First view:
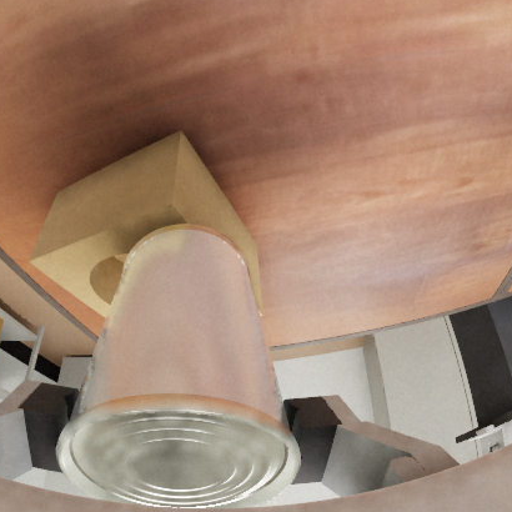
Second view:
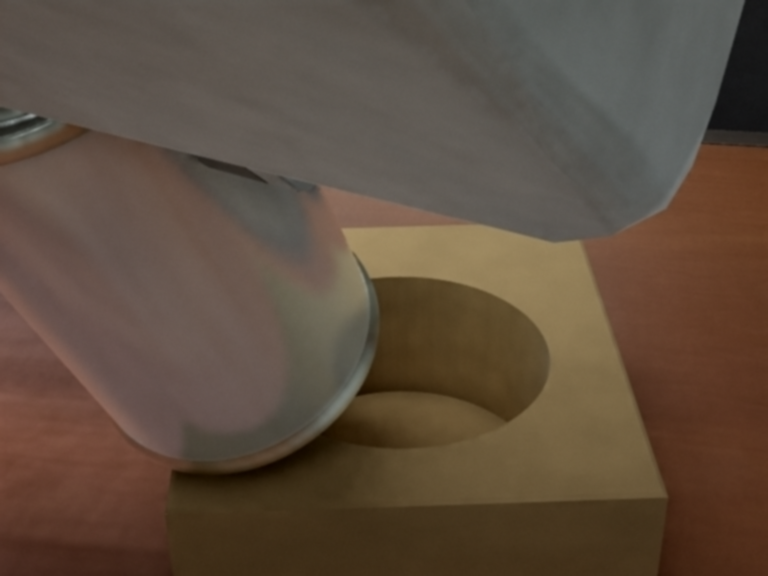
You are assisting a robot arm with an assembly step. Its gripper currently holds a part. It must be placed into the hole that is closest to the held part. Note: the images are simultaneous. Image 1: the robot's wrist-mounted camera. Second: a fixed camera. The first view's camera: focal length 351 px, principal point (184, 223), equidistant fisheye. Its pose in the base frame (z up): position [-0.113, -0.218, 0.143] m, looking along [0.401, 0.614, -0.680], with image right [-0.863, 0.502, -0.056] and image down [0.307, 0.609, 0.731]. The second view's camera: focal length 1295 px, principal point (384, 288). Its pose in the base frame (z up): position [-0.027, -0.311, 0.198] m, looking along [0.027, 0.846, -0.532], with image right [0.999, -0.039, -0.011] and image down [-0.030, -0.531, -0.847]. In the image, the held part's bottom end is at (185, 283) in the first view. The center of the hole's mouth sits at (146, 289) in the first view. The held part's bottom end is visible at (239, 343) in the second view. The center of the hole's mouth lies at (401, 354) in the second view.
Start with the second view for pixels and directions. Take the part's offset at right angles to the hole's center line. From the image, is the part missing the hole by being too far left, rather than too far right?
Yes

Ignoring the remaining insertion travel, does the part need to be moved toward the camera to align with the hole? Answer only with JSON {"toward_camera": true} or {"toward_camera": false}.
{"toward_camera": false}

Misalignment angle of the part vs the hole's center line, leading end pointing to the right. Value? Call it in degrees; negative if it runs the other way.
15

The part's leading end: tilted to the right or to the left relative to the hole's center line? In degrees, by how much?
Right, 15°

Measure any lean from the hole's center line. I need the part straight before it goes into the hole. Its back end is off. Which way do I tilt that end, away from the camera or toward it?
Away from the camera.

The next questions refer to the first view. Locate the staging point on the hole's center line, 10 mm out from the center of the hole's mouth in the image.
(144, 306)

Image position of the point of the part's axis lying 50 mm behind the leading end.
(182, 366)

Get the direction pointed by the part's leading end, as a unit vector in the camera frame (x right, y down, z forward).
[0.02, -0.34, 0.94]

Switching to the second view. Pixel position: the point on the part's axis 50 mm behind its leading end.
(129, 175)

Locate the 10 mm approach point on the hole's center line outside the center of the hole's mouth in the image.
(401, 311)

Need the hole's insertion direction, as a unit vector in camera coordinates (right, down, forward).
[0.01, 0.85, 0.53]

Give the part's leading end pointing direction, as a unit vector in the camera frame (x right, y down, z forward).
[0.25, 0.55, 0.80]

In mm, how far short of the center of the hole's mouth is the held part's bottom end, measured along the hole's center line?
12.2 mm

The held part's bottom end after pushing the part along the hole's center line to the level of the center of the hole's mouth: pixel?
(243, 396)

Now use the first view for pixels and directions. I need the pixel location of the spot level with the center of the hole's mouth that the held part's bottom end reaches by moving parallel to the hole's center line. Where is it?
(187, 260)

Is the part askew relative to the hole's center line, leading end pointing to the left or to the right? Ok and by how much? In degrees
Right, 1°
